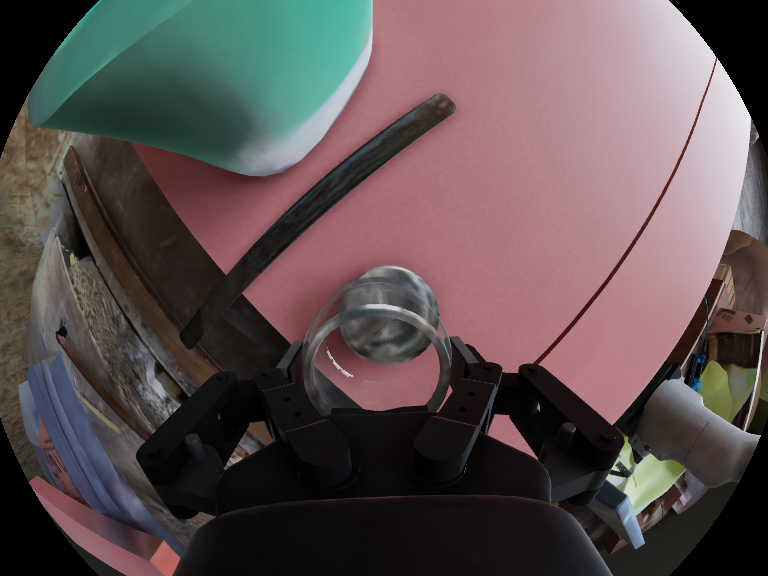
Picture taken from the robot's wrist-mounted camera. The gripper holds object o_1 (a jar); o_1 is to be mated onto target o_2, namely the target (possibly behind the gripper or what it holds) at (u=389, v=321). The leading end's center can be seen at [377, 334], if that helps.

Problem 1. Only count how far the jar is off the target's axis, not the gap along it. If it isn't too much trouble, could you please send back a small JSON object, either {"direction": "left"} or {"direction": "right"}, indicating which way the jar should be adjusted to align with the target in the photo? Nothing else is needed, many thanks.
{"direction": "right"}
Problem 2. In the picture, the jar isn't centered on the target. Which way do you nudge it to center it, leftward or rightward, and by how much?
Rightward, 8 mm
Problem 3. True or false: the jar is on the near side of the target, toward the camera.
False
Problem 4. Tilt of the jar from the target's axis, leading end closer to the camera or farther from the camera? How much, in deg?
farther, 1°
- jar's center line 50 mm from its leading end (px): [376, 368]
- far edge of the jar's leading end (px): [378, 383]
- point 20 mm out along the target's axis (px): [389, 330]
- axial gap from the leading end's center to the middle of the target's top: 8 mm
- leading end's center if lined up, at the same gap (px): [389, 324]
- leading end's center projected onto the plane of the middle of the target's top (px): [377, 330]
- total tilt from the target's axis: 1°
